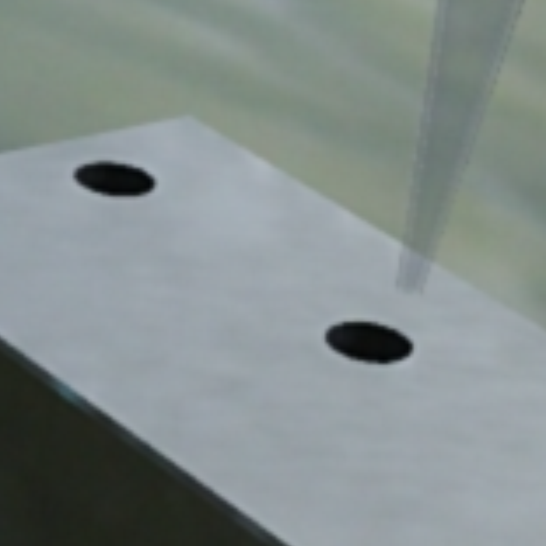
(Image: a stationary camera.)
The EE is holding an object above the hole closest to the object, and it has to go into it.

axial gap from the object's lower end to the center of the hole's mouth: 8 mm
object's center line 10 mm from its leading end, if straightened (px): x=429, y=172

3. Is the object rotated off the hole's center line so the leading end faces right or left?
left

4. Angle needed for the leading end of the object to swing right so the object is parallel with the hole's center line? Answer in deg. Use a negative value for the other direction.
4

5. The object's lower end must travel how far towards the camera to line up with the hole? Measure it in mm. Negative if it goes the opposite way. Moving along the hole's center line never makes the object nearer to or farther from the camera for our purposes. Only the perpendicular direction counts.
-6

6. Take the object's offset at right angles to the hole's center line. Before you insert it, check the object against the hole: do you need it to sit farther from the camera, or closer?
Farther
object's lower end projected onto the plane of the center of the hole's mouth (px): x=392, y=382
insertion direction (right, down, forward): [-0.16, 0.85, 0.49]
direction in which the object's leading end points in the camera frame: [-0.22, 0.87, 0.43]
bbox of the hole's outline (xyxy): [324, 321, 413, 363]
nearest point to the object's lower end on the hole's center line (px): x=384, y=253
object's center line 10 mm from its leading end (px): x=437, y=171

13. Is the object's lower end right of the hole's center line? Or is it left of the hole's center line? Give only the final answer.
right

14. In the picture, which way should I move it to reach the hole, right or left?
left
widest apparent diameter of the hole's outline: 89 px
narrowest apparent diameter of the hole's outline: 40 px
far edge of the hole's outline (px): x=372, y=322
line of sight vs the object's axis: 68°
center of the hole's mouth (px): x=369, y=342

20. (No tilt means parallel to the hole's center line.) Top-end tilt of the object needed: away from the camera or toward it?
The top end needs tilting 4° toward the camera.
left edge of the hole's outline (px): x=324, y=334
